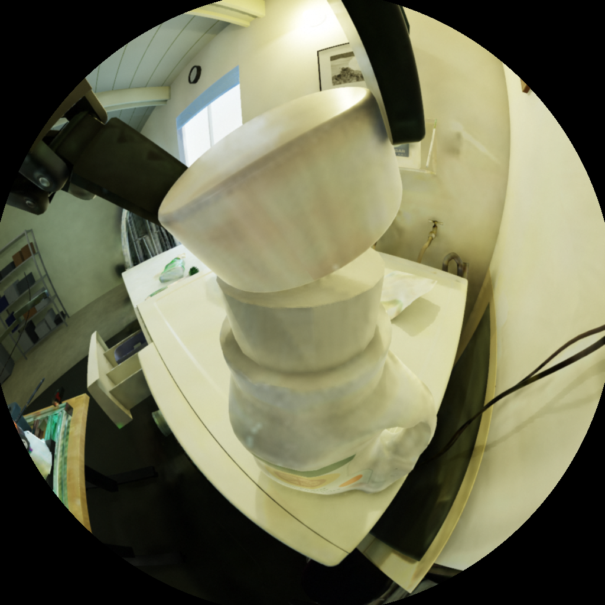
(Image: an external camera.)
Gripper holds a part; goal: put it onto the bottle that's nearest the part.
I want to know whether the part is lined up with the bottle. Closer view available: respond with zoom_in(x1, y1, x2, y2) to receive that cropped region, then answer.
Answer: zoom_in(120, 110, 420, 410)
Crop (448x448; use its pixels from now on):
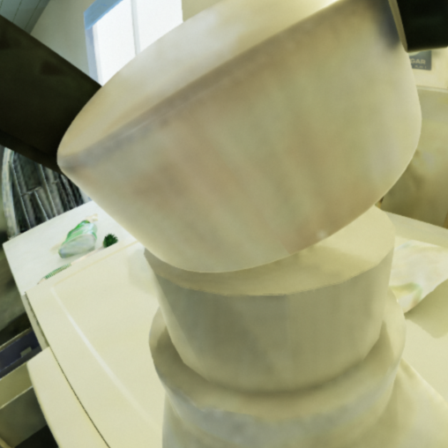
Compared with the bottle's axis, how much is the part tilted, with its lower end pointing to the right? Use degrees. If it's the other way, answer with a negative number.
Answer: 21.9
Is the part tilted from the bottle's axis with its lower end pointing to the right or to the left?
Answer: right
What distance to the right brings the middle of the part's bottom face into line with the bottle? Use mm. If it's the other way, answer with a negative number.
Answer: 0
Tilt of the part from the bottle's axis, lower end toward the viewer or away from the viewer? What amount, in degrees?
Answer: away, 24.5 degrees
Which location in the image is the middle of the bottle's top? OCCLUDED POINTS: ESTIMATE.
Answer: (268, 221)
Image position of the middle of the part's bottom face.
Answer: (264, 142)
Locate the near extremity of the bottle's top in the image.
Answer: (273, 295)
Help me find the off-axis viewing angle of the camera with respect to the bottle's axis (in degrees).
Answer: 67.2 degrees
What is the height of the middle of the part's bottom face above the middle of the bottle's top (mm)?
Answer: 17 mm
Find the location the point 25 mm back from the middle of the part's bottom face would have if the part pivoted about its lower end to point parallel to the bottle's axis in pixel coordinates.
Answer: (255, 23)
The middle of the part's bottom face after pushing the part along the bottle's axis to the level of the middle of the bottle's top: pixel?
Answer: (270, 220)
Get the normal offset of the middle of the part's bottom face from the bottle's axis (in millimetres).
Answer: 0 mm
